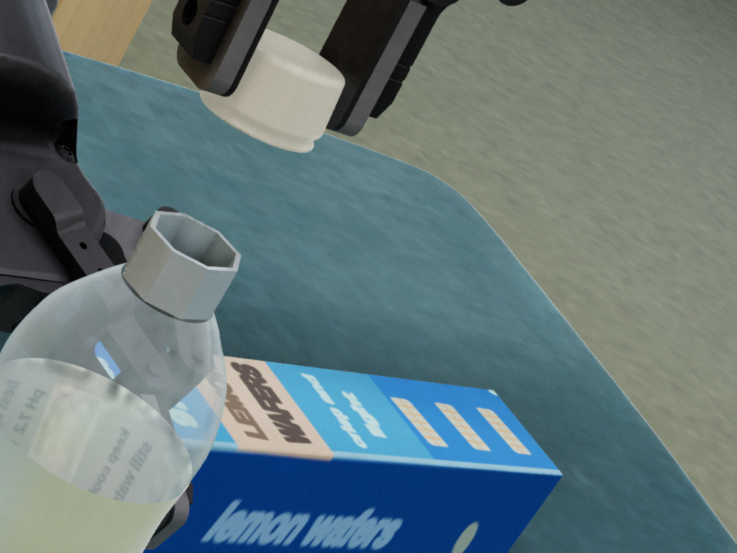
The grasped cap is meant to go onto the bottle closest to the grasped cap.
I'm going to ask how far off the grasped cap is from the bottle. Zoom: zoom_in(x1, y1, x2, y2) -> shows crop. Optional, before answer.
zoom_in(20, 20, 390, 390)
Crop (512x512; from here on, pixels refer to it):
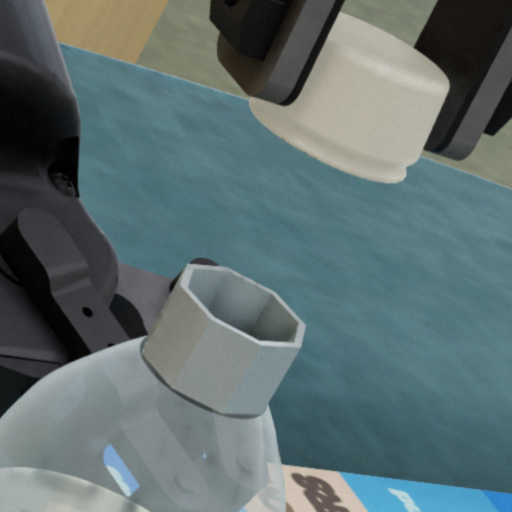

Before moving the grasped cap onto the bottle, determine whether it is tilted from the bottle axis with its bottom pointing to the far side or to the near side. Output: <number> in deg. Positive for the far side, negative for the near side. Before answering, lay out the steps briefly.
Bottom at (326, 140)
10 mm back along its center line: (351, 89)
If it were straight, that would be at (353, 92)
The difference has a component of 1.9 px to the far side
At about 1.9 px/mm, that's 1.9 / 1.9 = 1.0 mm
Its rear end leans asin(1.0 / 10) = 6° that way, so its bottom points to the near side
Answer: -6

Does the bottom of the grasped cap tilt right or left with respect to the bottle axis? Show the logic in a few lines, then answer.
Bottom at (326, 140)
10 mm back along its center line: (351, 89)
If it were straight, that would be at (353, 92)
The difference has a component of 2.8 px left
At about 5.84 px/mm, that's 2.8 / 5.84 = 0.5 mm
Its rear end leans asin(0.5 / 10) = 3° that way, so its bottom points right
Answer: Right

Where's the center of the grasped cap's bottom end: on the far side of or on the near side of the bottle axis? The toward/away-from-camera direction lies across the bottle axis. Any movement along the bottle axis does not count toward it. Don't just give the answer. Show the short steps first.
Bottom at (326, 140), bottle at (243, 305)
Gap along the axis ≈ 33.8 mm
Pushed straight on, it lands at (238, 296)
Its miss has a component of 4.7 px to the far side
Scale that way ≈ 2.26 px/mm
Offset = 4.7 / 2.26 = 2.1 mm
Answer: Far side

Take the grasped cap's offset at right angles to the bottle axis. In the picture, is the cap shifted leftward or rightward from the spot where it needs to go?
It's shifted leftward.

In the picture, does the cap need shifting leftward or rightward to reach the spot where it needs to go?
It needs shifting rightward.
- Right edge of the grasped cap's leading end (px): (403, 179)
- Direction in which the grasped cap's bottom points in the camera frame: [-0.45, 0.85, 0.29]
